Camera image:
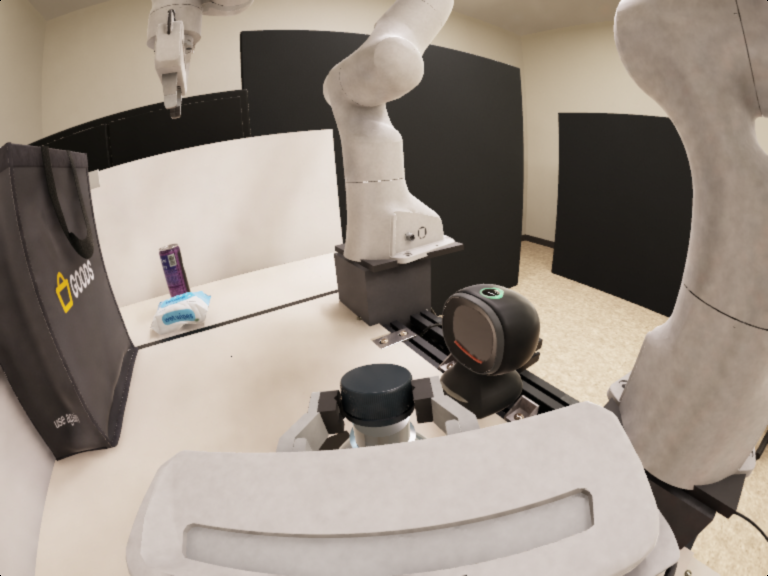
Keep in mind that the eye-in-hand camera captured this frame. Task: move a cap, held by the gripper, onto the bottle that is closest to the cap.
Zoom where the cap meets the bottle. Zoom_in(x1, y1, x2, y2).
zoom_in(330, 340, 450, 460)
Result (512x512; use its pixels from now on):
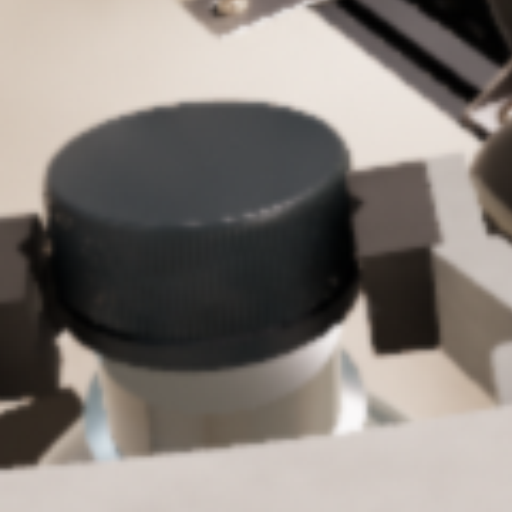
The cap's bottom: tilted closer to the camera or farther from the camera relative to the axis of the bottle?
Closer
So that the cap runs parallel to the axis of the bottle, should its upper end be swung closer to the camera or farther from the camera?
Closer
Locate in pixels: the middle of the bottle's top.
(215, 321)
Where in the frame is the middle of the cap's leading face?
(209, 289)
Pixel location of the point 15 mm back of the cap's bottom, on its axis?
(197, 185)
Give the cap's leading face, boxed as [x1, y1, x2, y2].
[57, 219, 362, 372]
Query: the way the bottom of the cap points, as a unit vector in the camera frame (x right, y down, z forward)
[0.09, 0.98, 0.16]
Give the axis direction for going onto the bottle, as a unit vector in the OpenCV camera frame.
[0.06, 0.92, 0.39]
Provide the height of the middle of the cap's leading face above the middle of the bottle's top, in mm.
6.4 mm
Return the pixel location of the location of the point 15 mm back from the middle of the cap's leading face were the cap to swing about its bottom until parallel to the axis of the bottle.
(200, 201)
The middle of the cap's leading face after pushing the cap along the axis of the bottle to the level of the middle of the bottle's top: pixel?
(212, 323)
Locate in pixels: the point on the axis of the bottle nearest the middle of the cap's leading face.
(212, 287)
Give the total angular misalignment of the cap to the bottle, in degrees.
14°
